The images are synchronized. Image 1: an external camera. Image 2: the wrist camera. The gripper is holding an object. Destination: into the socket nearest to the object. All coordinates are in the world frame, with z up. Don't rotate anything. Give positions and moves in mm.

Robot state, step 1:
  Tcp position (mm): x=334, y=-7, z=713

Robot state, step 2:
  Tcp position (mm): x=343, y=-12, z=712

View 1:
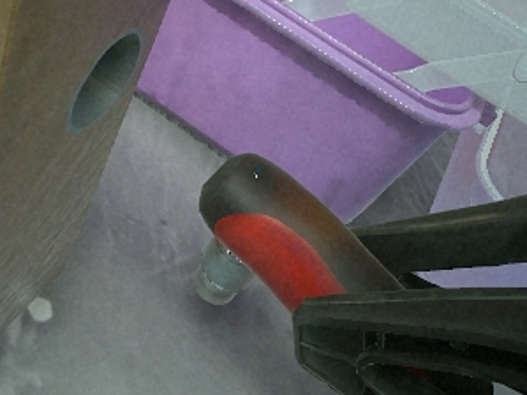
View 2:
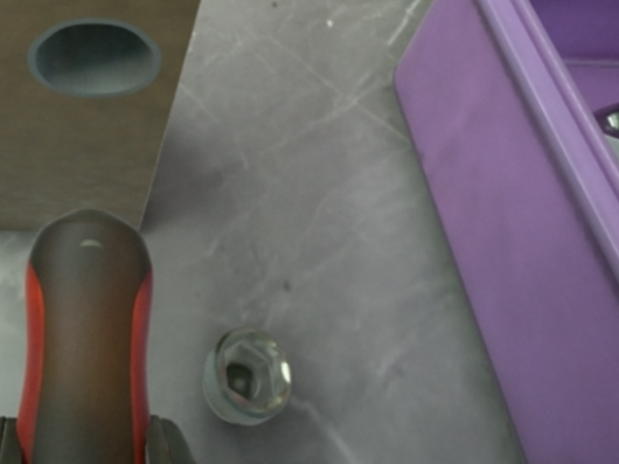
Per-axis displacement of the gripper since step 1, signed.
x=9, y=-5, z=-1
